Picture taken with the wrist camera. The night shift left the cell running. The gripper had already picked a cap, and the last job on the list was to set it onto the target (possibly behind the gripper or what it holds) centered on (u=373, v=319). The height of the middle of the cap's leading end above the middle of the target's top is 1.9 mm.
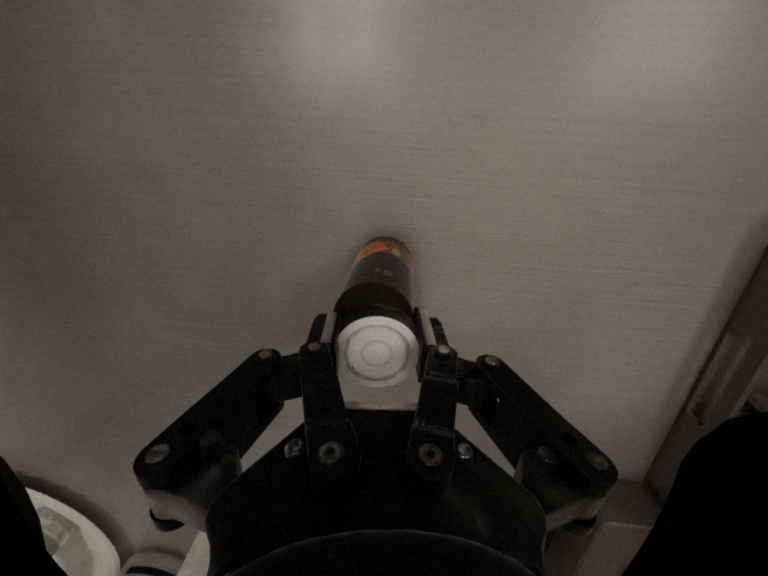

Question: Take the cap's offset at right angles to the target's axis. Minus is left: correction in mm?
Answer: -3.8 mm
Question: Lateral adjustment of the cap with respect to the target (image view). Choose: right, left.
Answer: Left
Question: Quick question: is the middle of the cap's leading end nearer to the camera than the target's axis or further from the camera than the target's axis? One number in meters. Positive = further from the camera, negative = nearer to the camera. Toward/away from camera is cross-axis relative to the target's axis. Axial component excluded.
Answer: 0.0094
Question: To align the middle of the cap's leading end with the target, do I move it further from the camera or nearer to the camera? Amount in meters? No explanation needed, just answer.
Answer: 0.0094 m nearer
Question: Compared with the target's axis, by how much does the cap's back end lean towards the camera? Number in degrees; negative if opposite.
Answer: -0.7
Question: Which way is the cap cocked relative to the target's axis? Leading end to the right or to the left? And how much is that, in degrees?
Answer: 4.5 deg left
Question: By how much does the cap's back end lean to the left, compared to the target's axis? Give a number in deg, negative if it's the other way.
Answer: -4.5
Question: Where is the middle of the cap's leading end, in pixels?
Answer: (377, 338)
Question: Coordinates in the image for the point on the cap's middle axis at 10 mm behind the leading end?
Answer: (376, 350)
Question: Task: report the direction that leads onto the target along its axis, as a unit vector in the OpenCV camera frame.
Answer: [0.07, -0.40, 0.91]
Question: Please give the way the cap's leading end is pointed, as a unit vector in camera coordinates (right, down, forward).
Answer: [0.00, -0.43, 0.90]
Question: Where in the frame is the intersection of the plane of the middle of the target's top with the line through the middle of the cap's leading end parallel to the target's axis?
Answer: (377, 336)
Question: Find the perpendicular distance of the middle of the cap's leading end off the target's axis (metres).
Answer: 0.0101
